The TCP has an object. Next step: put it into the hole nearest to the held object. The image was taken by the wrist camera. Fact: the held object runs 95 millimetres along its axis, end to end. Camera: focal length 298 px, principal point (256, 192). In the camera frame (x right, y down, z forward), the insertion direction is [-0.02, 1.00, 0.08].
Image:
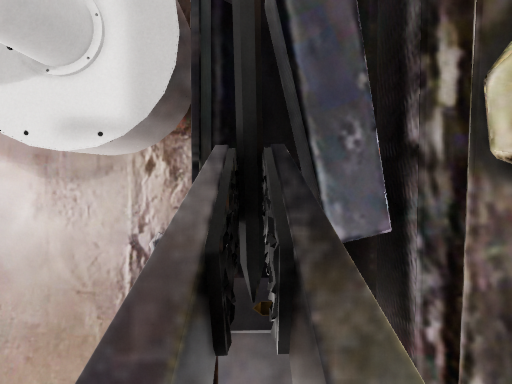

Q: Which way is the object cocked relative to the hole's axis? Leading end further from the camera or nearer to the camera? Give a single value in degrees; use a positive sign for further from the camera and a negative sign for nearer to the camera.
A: 6
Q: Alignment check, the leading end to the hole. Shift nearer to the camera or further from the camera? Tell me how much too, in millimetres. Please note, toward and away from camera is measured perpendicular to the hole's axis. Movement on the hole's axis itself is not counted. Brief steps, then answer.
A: Leading end at (253, 302), hole at (269, 308)
Gap along the axis ≈ 3.3 mm
Pushed straight in, it lands at (253, 311)
Its miss has a component of 4.3 px nearer to the camera
Scale that way ≈ 1.41 px/mm
Offset = 4.3 / 1.41 = 3.0 mm
Answer: further, 3.0 mm
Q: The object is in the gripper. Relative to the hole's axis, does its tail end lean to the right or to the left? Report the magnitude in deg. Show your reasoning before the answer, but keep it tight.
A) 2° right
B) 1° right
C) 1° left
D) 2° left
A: Leading end at (253, 302)
50 mm back along its center line: (249, 147)
If it were straight, that would be at (255, 148)
The difference has a component of 5.3 px to the left
At about 3.26 px/mm, that's 5.3 / 3.26 = 1.6 mm
Its tail end leans asin(1.6 / 50) = 2° that way, so its leading end points to the right
Answer: D
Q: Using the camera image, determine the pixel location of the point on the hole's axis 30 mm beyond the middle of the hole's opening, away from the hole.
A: (270, 220)
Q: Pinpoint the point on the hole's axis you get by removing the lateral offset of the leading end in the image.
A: (269, 298)
